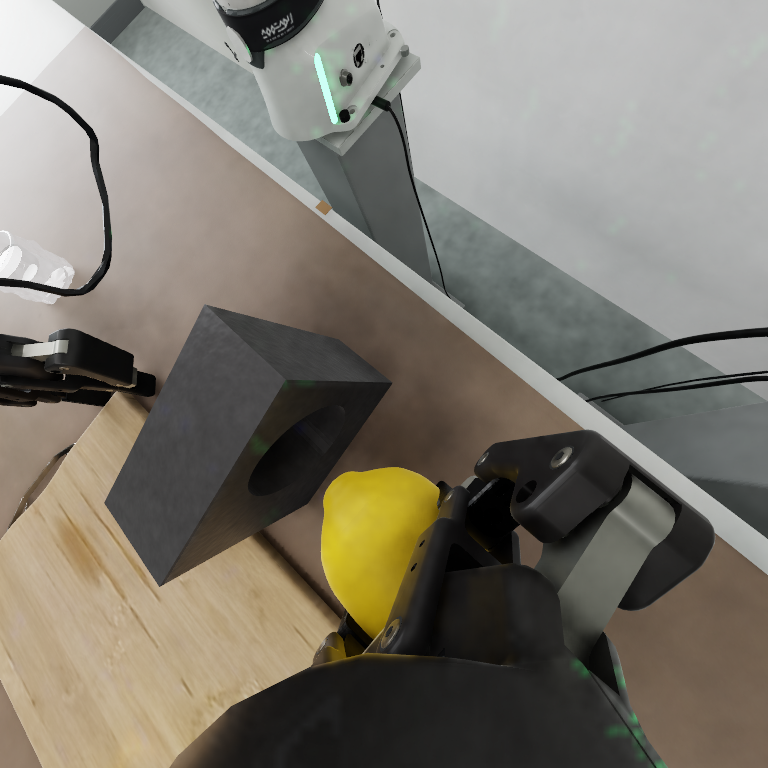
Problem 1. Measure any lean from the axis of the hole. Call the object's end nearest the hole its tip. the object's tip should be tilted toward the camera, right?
no
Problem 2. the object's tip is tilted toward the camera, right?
yes
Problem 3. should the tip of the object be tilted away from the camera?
yes
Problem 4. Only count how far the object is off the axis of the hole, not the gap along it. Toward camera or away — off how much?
24 mm toward the camera.
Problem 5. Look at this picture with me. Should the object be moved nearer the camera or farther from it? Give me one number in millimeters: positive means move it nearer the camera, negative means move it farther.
-24 mm
